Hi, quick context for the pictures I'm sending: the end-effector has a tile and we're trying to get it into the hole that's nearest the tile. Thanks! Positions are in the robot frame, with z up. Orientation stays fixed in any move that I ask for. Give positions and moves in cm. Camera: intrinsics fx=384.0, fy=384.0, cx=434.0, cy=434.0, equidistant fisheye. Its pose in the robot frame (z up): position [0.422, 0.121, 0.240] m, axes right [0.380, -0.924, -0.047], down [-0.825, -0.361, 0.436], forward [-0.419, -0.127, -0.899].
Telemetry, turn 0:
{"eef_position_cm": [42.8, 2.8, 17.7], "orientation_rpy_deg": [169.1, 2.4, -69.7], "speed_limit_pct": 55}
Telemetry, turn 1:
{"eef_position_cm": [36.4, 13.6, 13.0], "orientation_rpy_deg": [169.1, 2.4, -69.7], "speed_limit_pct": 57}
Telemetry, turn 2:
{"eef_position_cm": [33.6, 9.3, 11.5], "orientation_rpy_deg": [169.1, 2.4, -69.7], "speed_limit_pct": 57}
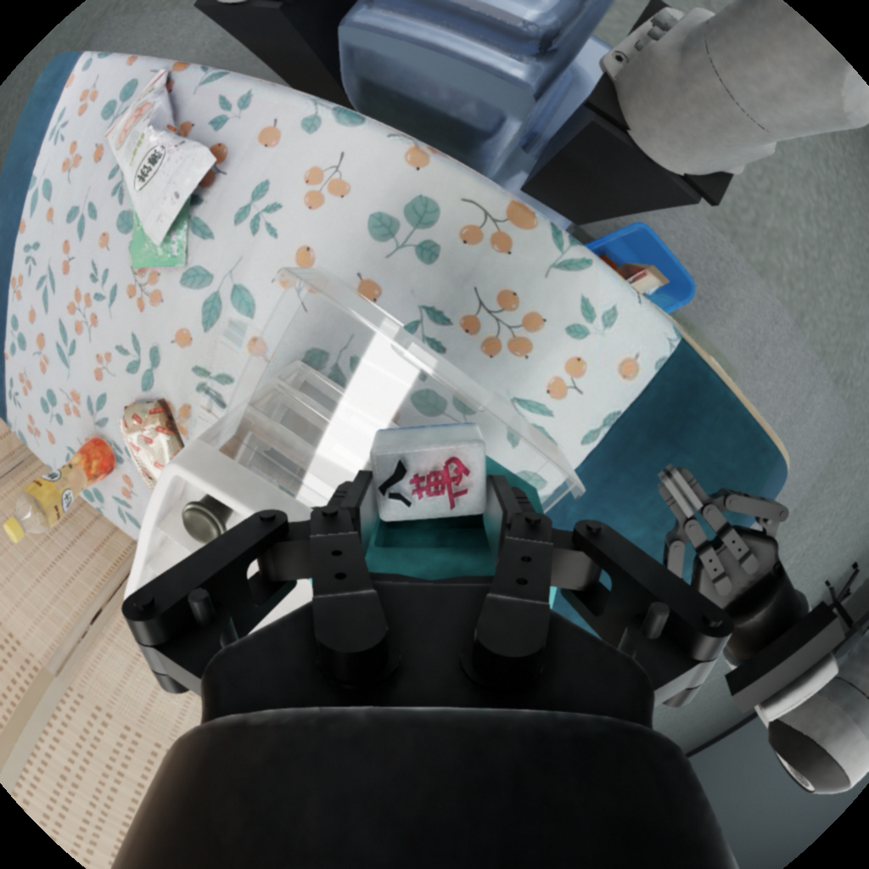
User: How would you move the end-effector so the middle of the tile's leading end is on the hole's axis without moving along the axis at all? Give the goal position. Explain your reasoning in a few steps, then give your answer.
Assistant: Now at [33.6, 9.3, 11.5]
Move by [0.0, 0.0, 0.5]
x: 33.6 + 0.0 = 33.6
y: 9.3 + 0.0 = 9.3
z: 11.5 + 0.5 = 12.0
So: [33.6, 9.3, 12.0]

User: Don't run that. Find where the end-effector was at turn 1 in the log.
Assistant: [36.4, 13.6, 13.0]

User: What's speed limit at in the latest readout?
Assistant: 57%
